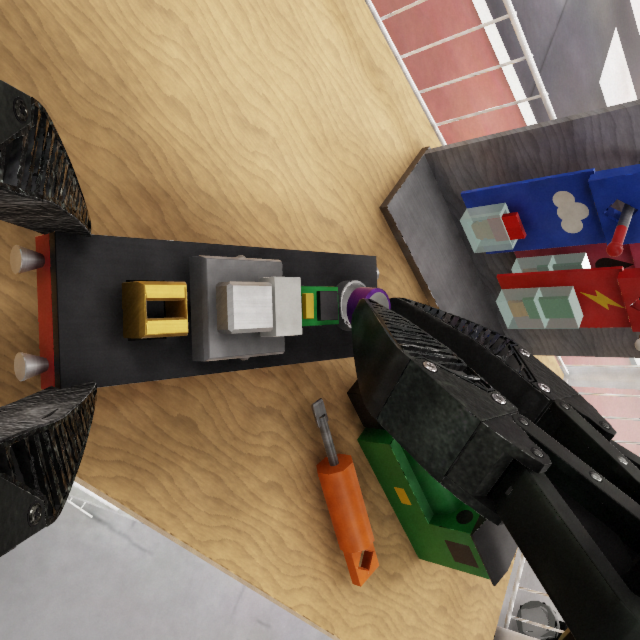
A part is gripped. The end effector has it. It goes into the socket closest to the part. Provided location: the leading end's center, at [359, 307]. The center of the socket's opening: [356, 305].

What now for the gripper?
Swing the part's rear end 6 degrees up in the image and 3 degrees away from the camera, pivoting on its leading end. Move the part 1 mm up in the image and 12 mm away from the camera. Then push it straight in.
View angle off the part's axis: 49 degrees
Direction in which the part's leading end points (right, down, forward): [-0.70, -0.09, 0.70]
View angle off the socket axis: 51 degrees
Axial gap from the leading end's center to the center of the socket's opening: 11 mm
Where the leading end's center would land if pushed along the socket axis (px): [339, 308]
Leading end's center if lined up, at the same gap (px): [376, 304]
